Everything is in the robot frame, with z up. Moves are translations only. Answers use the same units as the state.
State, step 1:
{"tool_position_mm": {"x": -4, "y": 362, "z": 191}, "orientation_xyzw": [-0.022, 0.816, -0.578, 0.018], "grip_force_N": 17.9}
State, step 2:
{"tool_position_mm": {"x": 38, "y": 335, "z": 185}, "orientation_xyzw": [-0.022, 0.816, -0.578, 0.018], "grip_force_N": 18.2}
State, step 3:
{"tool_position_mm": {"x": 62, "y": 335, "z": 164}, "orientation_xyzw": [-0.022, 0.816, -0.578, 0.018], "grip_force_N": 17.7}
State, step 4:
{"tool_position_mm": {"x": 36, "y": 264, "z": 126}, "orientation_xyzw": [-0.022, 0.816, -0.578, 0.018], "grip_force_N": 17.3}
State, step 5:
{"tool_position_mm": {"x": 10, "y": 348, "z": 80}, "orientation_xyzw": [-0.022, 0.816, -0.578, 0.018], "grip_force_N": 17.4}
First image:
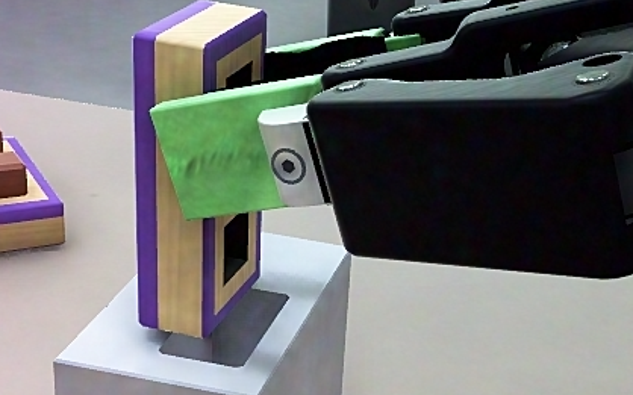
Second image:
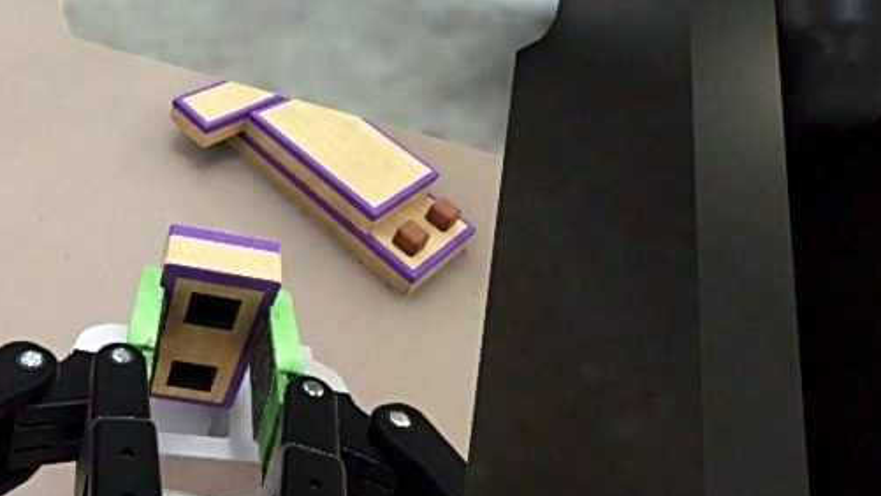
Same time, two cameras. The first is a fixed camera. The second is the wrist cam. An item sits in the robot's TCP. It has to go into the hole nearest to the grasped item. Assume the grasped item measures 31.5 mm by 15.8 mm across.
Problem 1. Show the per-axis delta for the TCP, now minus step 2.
{"x": -28, "y": 13, "z": -105}
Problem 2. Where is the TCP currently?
{"x": 10, "y": 348, "z": 80}
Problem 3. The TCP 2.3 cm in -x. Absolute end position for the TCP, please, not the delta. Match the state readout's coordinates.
{"x": -13, "y": 348, "z": 80}
